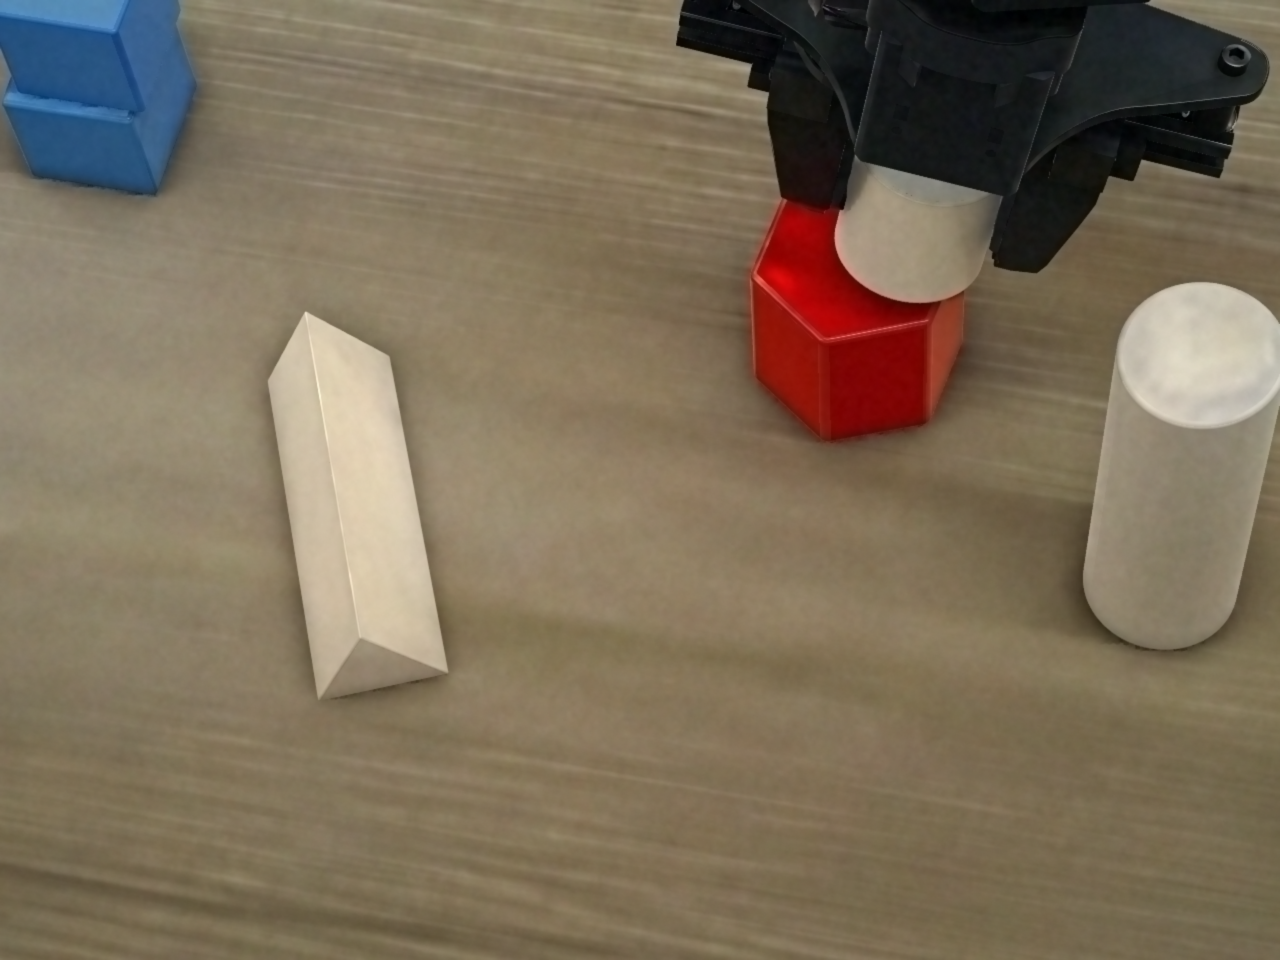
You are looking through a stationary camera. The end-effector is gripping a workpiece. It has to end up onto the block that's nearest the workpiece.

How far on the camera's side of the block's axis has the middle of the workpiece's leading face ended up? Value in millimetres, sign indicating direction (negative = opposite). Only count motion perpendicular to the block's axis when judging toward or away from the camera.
2
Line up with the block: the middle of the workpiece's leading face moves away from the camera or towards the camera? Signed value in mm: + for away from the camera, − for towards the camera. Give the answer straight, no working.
2
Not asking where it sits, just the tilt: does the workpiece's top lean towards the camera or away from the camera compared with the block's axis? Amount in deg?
away, 8 deg
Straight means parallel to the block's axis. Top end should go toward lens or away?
toward
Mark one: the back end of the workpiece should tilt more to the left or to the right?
left
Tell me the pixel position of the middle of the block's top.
(858, 254)
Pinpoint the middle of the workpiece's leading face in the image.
(908, 245)
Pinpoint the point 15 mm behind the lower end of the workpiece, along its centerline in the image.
(922, 194)
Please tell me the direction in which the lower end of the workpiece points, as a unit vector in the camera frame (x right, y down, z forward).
[-0.10, 0.59, 0.80]
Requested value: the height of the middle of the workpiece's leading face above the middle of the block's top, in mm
6 mm
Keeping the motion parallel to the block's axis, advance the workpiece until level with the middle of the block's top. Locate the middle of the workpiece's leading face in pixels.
(908, 261)
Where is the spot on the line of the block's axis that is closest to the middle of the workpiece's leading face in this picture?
(857, 238)
